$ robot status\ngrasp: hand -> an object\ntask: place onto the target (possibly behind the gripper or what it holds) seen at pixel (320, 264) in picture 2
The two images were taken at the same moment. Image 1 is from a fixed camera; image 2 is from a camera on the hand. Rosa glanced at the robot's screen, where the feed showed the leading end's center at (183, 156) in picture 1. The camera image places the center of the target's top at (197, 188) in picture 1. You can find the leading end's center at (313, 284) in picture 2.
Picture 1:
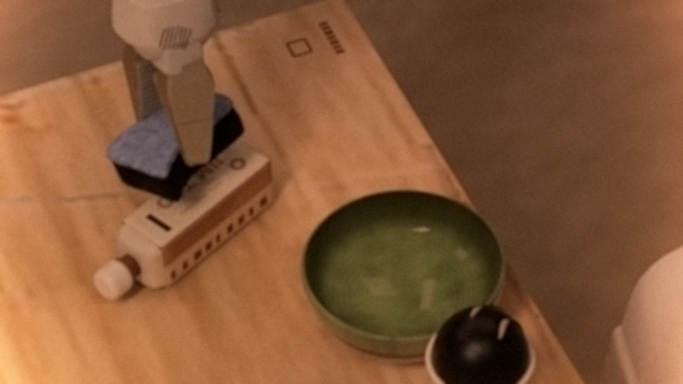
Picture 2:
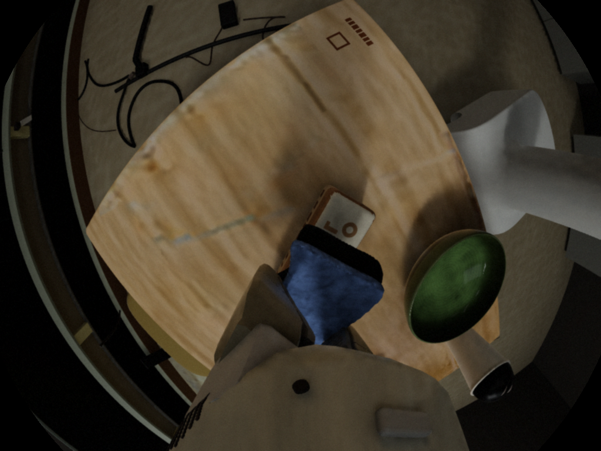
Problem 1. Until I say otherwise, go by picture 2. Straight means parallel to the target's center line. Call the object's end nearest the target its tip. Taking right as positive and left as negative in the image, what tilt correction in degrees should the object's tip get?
-16°
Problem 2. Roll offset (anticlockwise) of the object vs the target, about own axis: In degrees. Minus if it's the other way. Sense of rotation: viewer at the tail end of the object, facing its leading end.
1
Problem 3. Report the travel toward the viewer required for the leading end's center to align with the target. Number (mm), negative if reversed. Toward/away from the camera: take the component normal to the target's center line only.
-2.1
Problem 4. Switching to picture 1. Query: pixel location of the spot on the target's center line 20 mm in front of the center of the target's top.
(195, 173)
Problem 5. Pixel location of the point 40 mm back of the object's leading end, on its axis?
(168, 127)
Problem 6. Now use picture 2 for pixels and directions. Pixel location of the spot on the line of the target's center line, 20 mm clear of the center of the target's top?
(321, 273)
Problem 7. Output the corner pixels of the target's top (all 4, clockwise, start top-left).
(335, 193), (375, 216), (307, 319), (269, 304)
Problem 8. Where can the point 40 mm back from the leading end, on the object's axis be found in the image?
(301, 311)
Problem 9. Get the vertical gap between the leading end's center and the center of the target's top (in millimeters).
40.4 mm
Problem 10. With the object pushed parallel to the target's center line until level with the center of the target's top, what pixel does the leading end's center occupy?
(310, 264)
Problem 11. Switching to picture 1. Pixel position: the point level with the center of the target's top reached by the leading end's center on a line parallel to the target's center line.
(186, 186)
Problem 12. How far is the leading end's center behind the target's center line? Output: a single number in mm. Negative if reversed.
3.7
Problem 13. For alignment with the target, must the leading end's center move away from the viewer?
no
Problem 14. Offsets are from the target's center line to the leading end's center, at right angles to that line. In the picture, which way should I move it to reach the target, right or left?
right
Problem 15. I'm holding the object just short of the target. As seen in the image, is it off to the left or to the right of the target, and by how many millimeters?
To the left, 9.5 mm
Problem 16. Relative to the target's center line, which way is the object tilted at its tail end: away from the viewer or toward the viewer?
away
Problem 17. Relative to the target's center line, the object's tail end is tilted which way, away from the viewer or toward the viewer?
away
